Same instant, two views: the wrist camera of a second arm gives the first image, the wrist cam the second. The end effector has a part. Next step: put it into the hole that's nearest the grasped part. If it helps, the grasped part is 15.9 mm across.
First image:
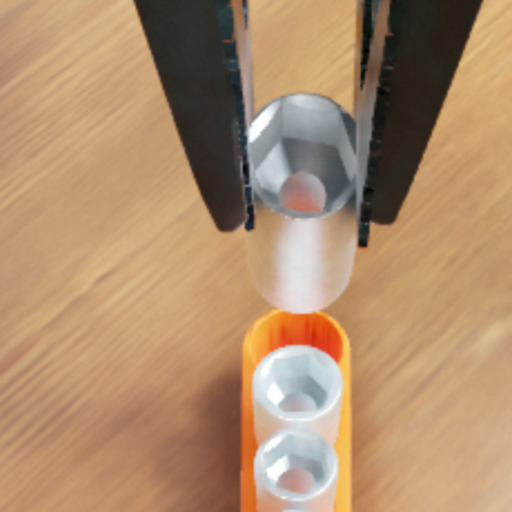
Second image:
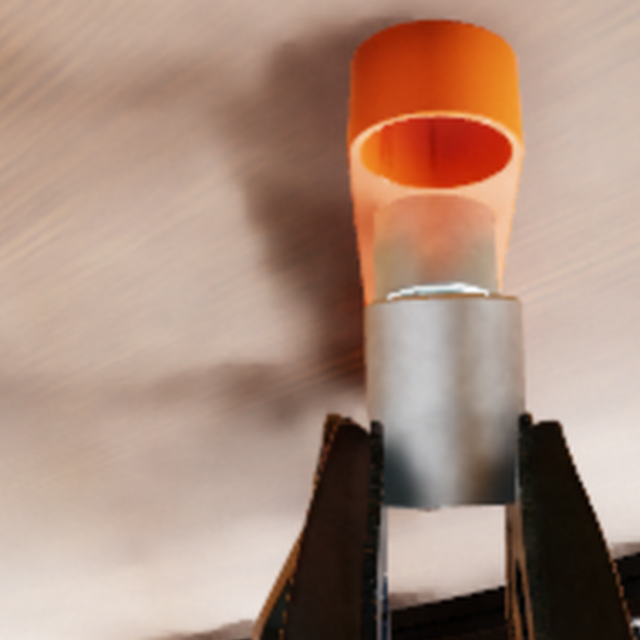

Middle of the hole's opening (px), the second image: [435, 154]
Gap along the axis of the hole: 16.7 mm
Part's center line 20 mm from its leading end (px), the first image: [304, 158]
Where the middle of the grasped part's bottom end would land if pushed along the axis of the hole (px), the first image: [298, 348]
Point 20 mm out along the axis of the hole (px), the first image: [296, 239]
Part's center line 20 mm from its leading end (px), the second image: [450, 499]
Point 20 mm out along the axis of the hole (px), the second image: [439, 330]
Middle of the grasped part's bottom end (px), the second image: [443, 301]
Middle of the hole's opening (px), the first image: [296, 347]
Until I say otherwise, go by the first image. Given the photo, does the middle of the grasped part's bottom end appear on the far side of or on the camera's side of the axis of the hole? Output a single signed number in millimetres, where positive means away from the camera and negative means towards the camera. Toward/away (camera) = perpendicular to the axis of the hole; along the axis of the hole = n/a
-0.3
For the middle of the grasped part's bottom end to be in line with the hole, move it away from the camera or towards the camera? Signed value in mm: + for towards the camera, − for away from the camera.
-0.3
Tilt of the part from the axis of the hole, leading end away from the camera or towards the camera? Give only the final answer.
Away
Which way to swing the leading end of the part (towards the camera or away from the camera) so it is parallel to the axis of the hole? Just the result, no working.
Towards
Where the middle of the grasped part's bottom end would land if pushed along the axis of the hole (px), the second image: [440, 155]
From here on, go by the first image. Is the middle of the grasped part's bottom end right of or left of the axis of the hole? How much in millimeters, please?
Right, 0.5 mm
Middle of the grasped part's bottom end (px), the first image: [300, 261]
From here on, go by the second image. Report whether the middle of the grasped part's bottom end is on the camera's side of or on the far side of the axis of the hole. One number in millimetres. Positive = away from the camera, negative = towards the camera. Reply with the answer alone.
0.3
